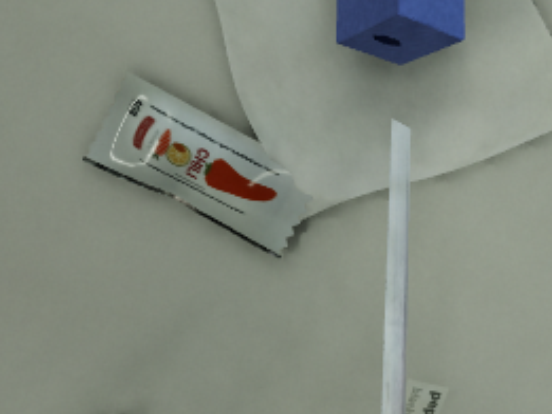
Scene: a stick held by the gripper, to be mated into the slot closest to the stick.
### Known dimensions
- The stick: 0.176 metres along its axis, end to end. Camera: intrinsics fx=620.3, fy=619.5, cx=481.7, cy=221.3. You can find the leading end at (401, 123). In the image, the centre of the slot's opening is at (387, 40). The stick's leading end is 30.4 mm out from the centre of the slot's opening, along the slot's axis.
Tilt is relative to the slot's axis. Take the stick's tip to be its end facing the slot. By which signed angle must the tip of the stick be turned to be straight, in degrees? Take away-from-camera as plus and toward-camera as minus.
-21°
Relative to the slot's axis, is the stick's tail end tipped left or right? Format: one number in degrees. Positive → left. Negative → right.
+1
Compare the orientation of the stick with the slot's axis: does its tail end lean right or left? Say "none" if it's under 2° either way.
none
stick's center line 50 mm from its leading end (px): (397, 253)
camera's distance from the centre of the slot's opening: 23.2 cm
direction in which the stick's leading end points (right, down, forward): [-0.04, -0.88, 0.47]
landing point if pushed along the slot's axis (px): (401, 40)
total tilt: 21°
